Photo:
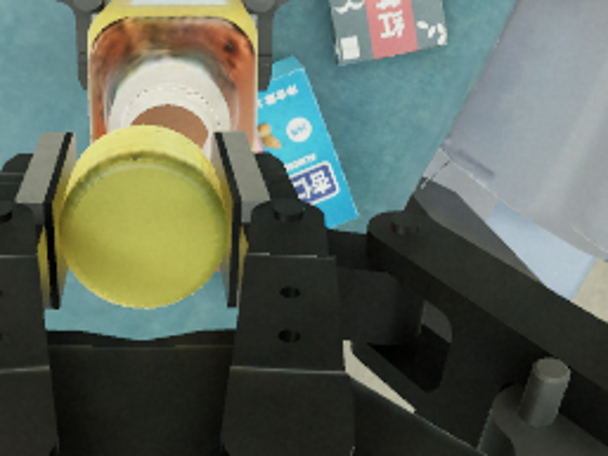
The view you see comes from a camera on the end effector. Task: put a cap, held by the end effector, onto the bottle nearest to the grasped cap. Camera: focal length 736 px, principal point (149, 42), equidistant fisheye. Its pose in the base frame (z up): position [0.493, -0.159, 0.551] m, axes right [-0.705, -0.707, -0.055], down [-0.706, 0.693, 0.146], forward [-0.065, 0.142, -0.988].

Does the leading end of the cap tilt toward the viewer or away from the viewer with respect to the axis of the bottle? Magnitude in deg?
Away, 1°
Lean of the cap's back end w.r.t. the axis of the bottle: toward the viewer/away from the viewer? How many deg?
Toward, 1°
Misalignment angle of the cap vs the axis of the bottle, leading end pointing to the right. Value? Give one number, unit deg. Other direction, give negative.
-3
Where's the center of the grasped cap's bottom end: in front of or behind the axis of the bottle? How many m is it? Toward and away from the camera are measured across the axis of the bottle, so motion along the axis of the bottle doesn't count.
Behind, 0.0009 m
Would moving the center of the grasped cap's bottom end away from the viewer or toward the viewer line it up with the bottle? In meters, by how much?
Toward, 0.0009 m
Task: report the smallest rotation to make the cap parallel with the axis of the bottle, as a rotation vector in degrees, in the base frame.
[-3, 2, 0]
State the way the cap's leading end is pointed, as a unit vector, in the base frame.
[0.04, 0.04, -1.00]
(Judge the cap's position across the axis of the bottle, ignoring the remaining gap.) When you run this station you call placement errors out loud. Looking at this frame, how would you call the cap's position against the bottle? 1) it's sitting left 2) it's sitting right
1
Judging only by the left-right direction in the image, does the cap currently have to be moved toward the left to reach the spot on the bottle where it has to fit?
No
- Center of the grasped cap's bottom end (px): (143, 196)
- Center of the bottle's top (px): (167, 146)
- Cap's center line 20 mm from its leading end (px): (143, 234)
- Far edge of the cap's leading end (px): (134, 263)
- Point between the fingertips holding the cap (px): (143, 184)
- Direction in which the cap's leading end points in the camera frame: [0.00, -0.14, 0.99]
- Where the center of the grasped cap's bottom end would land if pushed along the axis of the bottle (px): (152, 147)
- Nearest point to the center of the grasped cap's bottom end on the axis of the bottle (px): (162, 194)
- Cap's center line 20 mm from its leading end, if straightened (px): (136, 235)
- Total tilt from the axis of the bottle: 3°
